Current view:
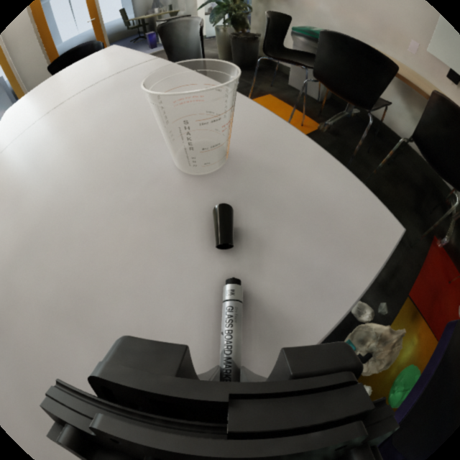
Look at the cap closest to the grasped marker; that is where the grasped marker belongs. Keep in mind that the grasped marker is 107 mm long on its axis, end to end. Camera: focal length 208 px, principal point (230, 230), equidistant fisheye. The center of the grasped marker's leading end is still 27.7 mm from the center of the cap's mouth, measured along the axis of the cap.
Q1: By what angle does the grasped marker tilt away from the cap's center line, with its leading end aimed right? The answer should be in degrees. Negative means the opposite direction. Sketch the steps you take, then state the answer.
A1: Leading end at (233, 277)
50 mm back along its center line: (231, 334)
If it were straight, that would be at (237, 335)
The difference has a component of 5.6 px left
At about 1.27 px/mm, that's 5.6 / 1.27 = 4.4 mm
Its tail end leans asin(4.4 / 50) = 5° that way, so its leading end points right
Final answer: 5
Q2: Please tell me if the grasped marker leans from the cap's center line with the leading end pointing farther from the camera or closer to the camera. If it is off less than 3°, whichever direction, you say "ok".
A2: Farther
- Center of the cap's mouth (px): (224, 246)
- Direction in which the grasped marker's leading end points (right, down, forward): [0.04, -0.78, 0.62]
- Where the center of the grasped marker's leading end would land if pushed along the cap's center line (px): (231, 247)
